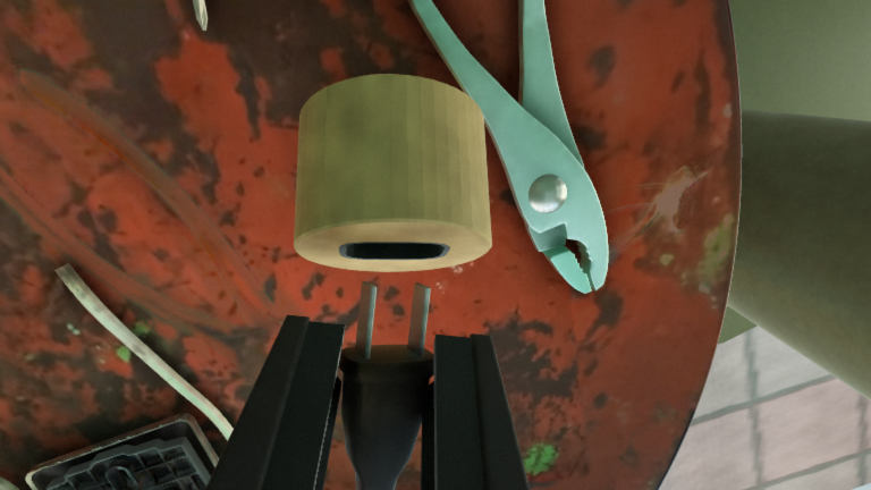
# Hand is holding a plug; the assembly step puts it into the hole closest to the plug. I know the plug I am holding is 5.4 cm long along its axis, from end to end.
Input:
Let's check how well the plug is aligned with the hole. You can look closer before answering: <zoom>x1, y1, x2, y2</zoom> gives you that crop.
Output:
<zoom>210, 40, 660, 490</zoom>
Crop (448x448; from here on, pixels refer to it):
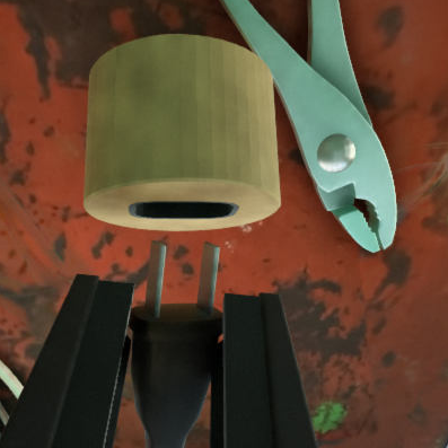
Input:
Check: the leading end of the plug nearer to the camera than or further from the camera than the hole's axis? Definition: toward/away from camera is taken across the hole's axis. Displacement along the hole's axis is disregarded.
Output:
nearer
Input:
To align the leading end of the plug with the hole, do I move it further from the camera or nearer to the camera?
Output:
further
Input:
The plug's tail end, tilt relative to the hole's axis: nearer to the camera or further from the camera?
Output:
further
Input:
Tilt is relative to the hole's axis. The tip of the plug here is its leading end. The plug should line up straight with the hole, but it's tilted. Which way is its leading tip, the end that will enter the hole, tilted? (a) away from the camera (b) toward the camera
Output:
b
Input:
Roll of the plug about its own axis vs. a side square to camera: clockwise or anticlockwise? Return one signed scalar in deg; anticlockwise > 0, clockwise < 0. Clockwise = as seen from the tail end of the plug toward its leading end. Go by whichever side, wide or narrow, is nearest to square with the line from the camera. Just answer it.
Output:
-25
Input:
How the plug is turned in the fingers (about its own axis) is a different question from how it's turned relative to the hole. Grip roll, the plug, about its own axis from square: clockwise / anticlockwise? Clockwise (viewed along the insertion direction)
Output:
clockwise
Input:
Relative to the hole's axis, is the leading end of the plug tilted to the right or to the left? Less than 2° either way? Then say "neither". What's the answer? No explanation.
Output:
right
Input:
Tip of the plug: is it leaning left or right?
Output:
Right.
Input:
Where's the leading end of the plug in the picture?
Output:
[186, 243]
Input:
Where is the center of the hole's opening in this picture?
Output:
[183, 210]
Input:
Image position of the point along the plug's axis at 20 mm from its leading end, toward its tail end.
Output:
[176, 328]
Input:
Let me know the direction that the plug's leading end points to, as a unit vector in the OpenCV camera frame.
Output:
[0.11, -0.99, -0.07]
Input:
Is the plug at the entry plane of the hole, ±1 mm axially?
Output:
no
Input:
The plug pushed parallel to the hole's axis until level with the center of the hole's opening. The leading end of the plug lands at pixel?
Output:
[185, 202]
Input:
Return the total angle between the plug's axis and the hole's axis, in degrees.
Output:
21
